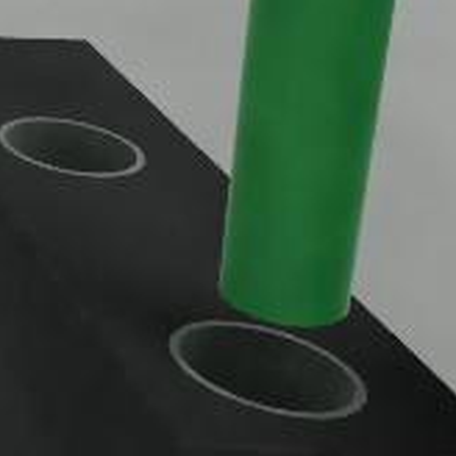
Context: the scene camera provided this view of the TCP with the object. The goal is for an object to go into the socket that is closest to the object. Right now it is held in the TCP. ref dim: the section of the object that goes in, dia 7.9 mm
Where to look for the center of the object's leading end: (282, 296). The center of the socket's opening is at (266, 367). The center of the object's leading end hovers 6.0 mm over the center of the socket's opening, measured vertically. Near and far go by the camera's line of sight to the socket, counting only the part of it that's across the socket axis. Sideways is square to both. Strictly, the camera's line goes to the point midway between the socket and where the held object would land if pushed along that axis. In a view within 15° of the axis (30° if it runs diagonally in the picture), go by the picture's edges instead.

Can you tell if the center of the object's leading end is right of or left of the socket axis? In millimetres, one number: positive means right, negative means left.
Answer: -0.3
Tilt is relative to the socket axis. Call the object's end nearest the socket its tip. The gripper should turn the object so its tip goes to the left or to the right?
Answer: So the tip goes to the left.
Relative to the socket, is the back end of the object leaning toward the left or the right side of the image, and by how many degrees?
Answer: Toward the left side, 7 degrees
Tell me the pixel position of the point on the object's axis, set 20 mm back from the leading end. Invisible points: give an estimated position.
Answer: (316, 41)
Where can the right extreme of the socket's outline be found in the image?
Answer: (358, 395)
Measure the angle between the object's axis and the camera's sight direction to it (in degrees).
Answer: 60°
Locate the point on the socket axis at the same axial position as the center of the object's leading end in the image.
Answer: (288, 297)
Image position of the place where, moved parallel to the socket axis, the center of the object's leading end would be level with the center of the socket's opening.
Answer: (260, 366)
